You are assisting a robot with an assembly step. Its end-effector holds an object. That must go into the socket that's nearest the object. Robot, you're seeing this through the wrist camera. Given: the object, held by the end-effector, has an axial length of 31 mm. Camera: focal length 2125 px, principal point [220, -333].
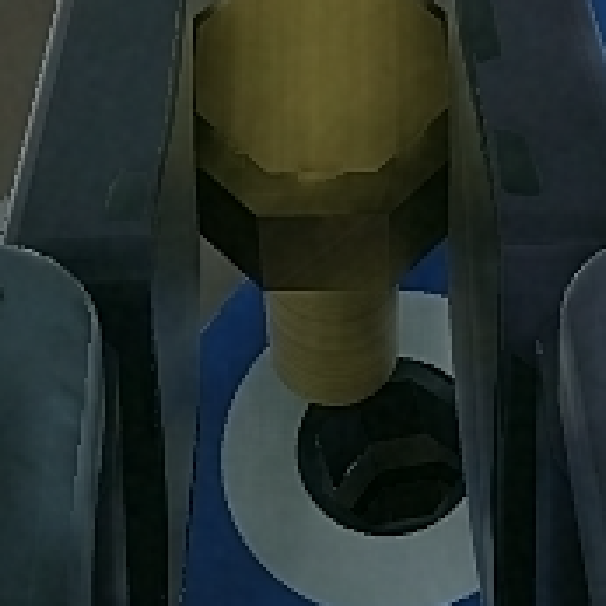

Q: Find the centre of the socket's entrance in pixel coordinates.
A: [388, 443]
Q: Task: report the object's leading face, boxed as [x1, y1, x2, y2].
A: [274, 306, 395, 418]
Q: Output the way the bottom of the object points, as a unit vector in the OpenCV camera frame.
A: [0.06, 0.73, 0.69]
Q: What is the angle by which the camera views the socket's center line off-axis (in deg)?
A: 28°
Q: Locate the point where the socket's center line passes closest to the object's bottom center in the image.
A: [382, 422]
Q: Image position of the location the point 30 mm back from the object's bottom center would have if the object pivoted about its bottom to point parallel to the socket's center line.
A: [244, 73]
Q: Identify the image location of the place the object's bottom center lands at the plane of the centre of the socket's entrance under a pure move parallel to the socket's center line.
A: [341, 382]
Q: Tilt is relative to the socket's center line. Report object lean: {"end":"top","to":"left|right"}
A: {"end":"top","to":"right"}
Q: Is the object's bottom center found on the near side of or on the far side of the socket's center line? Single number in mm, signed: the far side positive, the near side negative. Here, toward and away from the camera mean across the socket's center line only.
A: +4.9
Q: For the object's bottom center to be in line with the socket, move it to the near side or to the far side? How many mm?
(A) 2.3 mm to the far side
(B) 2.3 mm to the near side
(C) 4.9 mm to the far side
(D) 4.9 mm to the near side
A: D
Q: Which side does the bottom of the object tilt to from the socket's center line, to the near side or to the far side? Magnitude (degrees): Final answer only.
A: Far side, 3°
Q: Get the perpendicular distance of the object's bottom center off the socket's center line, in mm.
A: 5.1 mm
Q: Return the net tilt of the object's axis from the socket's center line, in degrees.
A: 8°
